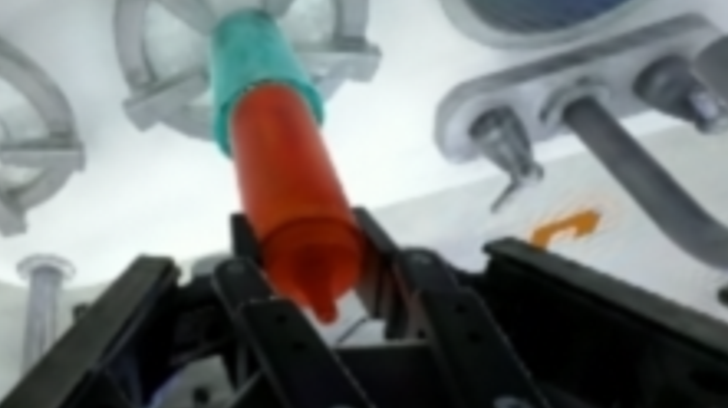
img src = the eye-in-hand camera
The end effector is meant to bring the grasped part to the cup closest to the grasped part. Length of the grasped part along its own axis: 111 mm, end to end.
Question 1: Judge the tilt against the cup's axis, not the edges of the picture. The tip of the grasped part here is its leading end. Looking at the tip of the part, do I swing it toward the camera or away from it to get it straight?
Toward
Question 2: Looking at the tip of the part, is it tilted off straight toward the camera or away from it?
Away
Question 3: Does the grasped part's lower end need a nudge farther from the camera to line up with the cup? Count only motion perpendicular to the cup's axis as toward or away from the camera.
yes
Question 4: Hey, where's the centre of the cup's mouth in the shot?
(269, 127)
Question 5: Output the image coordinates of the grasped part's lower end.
(269, 122)
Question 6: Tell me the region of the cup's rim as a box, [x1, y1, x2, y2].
[217, 80, 321, 166]
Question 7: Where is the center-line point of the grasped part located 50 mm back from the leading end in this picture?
(288, 187)
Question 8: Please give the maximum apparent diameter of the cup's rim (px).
107 px
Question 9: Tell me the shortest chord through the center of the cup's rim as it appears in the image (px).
83 px
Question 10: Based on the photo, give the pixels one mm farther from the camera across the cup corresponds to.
1.8
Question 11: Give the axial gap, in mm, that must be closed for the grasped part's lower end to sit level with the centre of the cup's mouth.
4.0 mm
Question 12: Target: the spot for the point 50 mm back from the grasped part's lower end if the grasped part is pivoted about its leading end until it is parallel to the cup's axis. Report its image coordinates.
(294, 208)
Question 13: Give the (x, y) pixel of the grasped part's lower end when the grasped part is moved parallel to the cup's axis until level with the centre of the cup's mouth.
(267, 116)
